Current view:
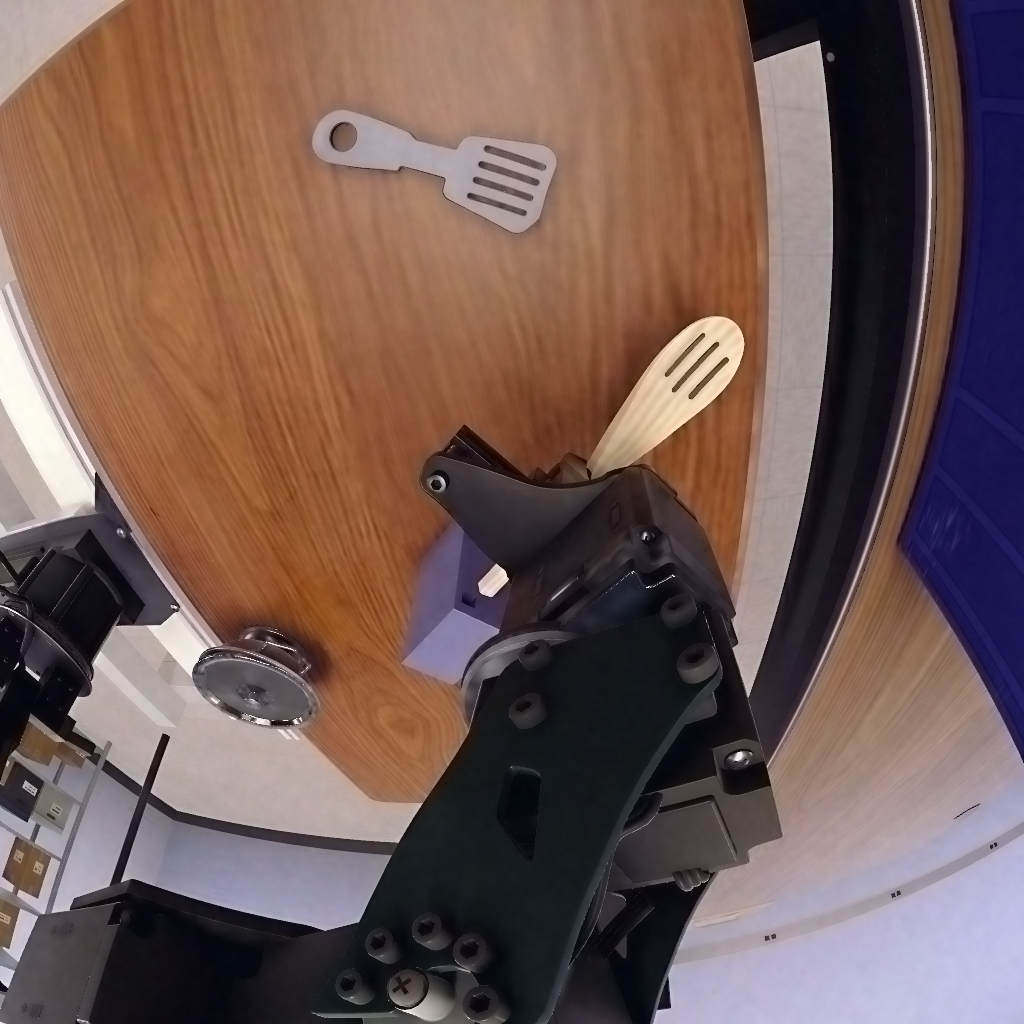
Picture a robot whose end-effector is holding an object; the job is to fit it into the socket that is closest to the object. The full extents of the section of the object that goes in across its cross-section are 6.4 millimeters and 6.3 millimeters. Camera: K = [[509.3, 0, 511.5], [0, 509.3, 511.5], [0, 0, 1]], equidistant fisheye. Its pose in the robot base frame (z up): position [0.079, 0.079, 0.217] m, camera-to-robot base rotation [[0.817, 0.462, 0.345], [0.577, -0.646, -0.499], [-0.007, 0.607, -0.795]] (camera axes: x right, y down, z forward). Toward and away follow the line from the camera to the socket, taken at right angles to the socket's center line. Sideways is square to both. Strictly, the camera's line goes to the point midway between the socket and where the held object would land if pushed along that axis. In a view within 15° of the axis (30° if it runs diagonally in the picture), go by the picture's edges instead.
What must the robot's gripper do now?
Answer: Swing the object's back end 5° toward the viewer, pivoting on its leading end. Turn it 9° clockwise, as seen from its back end. Shift the object 2.1 mm to the left. Then guide it straight in.
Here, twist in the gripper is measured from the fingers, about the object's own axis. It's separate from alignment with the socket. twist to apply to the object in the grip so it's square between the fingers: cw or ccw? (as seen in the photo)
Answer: cw
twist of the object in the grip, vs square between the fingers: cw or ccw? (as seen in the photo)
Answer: ccw
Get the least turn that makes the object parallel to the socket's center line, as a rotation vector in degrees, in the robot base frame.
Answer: [5, 0, 2]
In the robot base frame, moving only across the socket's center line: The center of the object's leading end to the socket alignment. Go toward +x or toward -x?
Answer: -x
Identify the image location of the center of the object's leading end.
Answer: x=484, y=590
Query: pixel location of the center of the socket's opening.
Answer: x=468, y=599
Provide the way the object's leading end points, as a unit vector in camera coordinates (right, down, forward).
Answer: [-0.61, 0.68, 0.41]
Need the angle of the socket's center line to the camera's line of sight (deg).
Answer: 50°
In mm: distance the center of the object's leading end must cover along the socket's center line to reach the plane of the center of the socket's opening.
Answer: 9.7 mm
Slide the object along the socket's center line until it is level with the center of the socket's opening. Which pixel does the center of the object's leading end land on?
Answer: x=472, y=603
